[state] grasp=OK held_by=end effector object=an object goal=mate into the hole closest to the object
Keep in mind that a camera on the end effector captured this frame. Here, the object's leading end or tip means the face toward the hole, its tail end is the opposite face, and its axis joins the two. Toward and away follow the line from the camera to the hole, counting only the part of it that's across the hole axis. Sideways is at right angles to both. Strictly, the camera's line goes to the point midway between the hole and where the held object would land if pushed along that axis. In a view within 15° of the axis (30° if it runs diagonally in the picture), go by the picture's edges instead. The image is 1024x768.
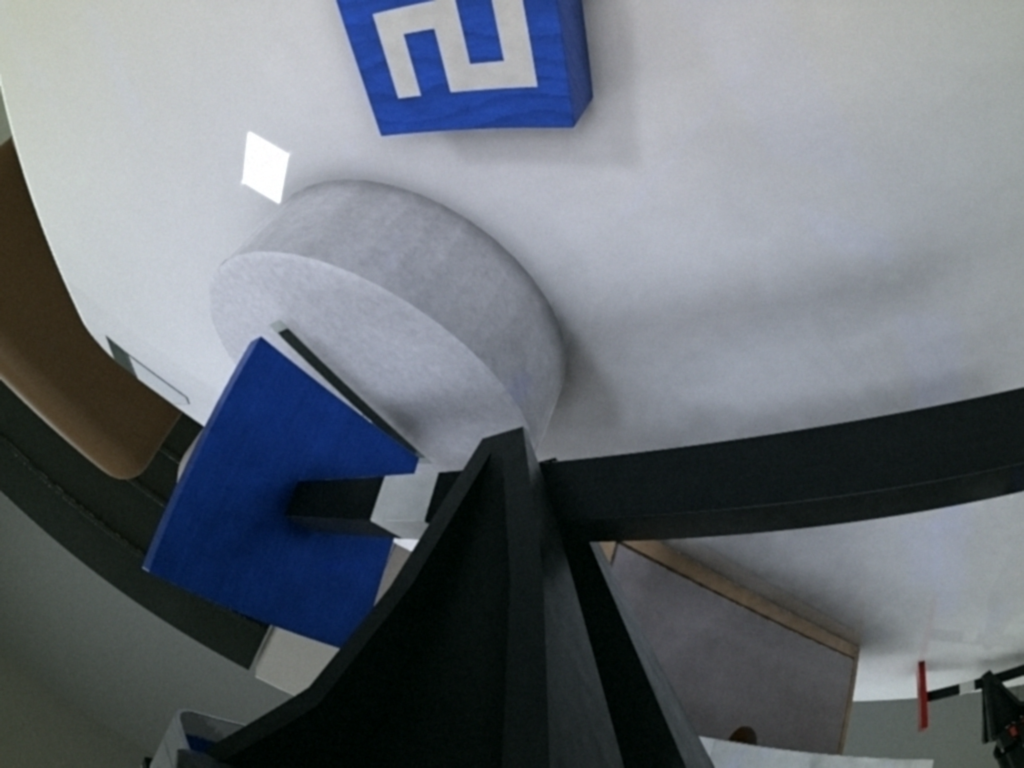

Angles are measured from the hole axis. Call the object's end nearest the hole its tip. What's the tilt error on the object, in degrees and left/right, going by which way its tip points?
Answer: 7° left

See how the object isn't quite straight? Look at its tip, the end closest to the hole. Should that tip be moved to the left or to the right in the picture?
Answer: Right

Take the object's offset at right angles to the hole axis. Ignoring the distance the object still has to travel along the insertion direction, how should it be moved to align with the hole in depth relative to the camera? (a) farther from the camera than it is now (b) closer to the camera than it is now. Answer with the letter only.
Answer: a

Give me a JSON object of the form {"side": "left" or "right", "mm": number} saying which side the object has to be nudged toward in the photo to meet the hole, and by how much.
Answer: {"side": "right", "mm": 3.4}
